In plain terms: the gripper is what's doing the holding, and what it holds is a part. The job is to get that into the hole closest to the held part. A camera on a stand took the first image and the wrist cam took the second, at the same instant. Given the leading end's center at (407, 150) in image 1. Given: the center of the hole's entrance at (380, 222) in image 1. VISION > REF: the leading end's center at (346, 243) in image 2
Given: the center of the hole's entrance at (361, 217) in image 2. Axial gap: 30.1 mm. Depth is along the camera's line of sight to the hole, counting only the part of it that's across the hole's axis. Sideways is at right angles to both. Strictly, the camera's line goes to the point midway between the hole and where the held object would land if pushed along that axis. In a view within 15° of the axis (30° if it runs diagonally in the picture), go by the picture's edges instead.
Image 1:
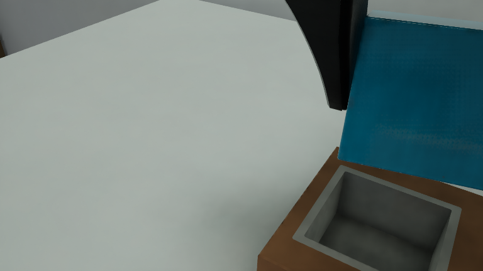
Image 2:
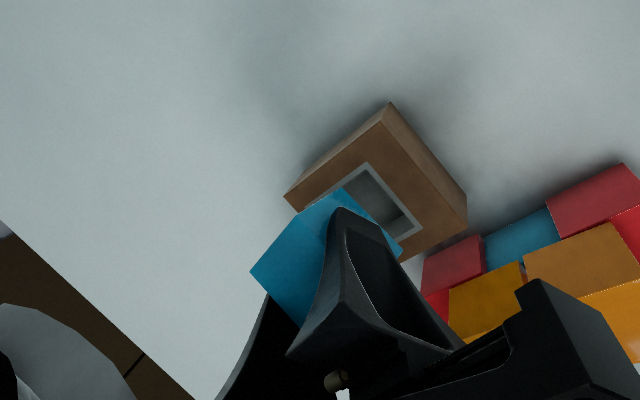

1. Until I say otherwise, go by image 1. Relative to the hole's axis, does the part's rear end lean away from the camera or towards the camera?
Away
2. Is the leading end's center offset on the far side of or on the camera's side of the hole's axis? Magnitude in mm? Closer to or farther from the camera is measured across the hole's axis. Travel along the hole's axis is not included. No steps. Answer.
Far side, 3 mm
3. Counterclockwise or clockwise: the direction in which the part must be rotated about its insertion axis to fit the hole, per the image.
clockwise
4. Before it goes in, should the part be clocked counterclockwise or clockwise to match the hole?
clockwise
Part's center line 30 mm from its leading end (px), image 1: (432, 54)
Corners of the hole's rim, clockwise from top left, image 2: (311, 208), (366, 168), (415, 226), (357, 259)
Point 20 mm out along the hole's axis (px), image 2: (353, 237)
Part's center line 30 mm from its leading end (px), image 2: (315, 271)
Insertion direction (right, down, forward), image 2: [0.29, -0.46, 0.84]
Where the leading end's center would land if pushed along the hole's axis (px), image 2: (359, 212)
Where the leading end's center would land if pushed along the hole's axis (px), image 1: (386, 218)
